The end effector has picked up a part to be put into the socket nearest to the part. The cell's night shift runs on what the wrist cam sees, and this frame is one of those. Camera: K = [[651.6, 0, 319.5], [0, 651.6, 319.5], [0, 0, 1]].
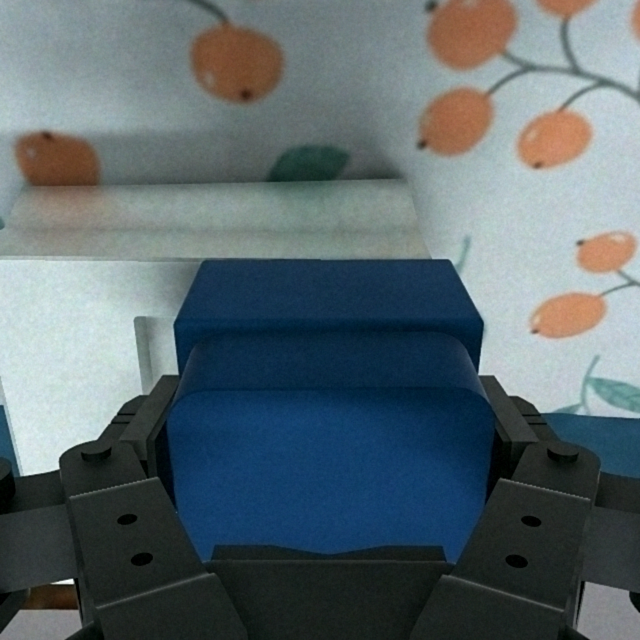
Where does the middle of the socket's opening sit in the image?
(258, 418)
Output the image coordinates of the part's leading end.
(326, 367)
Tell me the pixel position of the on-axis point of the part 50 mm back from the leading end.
(329, 488)
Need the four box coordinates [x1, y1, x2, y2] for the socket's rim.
[132, 316, 376, 505]
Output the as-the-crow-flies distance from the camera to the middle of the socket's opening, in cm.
18.9 cm
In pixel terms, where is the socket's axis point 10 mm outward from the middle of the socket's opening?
(255, 439)
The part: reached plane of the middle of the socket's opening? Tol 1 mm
Yes
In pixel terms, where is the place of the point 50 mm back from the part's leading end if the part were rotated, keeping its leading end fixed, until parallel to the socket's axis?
(330, 492)
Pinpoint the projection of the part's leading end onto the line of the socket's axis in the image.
(258, 420)
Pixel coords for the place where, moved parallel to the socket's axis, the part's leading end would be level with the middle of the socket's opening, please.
(326, 365)
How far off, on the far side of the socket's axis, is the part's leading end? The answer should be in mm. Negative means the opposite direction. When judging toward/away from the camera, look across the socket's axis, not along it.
-18.7
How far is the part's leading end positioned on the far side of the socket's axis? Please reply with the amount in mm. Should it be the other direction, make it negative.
-18.7
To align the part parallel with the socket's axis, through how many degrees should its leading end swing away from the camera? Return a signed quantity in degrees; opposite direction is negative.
-1
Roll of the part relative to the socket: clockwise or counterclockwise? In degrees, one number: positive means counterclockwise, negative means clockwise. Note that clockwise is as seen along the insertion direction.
+1
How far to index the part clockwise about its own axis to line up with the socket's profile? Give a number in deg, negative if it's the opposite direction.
+1
